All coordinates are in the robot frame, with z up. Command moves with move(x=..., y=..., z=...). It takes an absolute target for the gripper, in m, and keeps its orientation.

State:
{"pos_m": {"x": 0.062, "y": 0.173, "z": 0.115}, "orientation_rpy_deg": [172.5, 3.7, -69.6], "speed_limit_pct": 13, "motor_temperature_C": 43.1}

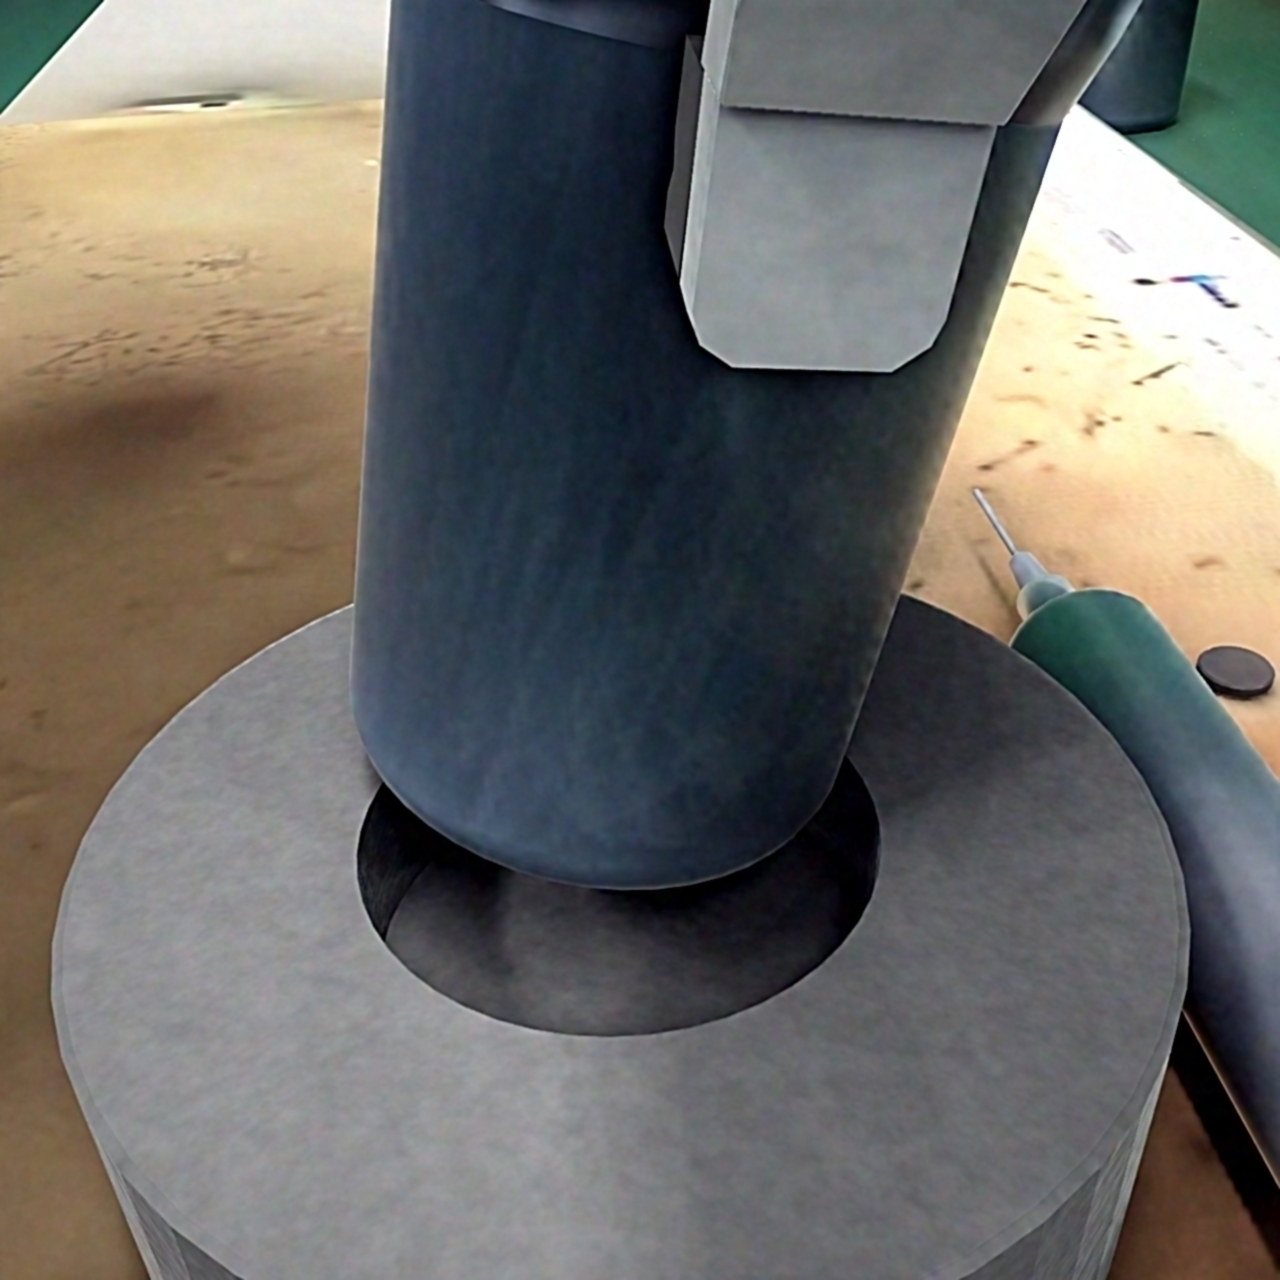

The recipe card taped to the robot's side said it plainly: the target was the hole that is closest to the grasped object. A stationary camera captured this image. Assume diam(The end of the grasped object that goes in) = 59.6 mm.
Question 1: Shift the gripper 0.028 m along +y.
move(x=0.062, y=0.201, z=0.115)
